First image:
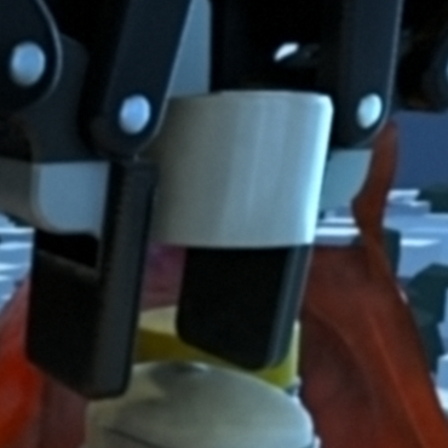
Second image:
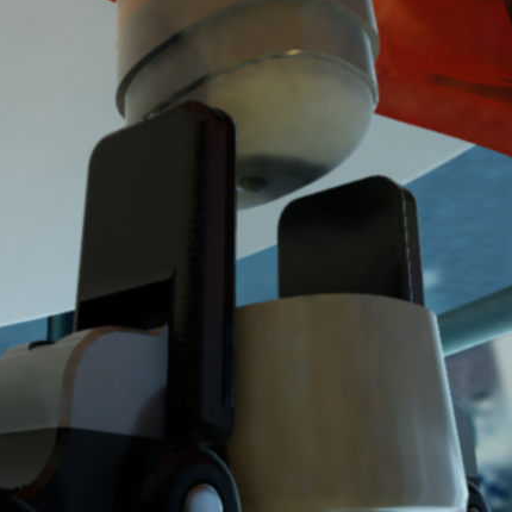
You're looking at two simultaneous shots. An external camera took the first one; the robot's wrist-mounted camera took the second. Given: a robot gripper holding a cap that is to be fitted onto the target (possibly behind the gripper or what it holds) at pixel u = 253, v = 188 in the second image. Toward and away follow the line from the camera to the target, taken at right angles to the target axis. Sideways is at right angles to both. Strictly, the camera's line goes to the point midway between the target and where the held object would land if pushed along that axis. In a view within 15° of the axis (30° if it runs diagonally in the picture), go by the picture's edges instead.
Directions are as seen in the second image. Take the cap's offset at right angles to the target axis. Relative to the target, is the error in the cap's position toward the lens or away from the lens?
Toward the lens
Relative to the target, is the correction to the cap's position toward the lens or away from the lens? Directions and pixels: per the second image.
Away from the lens
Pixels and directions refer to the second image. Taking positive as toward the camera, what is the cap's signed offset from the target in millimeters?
+4 mm
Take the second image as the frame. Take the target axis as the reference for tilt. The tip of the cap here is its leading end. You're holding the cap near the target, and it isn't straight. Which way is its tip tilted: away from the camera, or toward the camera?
toward
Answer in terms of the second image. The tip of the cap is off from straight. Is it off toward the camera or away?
toward
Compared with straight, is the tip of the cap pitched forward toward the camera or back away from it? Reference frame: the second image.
The tip is pitched forward toward the camera.
